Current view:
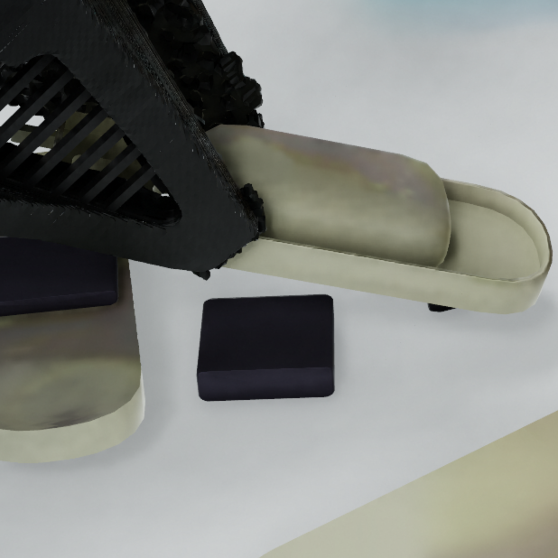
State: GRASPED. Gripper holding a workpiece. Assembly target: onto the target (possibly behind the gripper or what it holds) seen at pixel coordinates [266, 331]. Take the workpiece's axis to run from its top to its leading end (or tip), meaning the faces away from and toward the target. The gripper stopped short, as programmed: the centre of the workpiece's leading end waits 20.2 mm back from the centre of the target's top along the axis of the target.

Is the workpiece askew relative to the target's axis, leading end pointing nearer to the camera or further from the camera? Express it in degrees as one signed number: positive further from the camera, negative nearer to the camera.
+3
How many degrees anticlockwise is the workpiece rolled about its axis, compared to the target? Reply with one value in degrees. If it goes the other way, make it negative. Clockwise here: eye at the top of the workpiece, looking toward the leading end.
+1
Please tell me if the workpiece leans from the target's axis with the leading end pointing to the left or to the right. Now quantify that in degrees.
Left, 16°
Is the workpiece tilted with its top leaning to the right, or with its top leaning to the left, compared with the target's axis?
Right
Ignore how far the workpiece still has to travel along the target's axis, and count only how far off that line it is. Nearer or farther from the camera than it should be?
farther
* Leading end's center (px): (277, 226)
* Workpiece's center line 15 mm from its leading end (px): (293, 163)
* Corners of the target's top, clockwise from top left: (202, 297), (334, 292), (334, 368), (194, 373)
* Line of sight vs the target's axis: 54°
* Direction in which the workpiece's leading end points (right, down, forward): [-0.23, 0.80, 0.56]
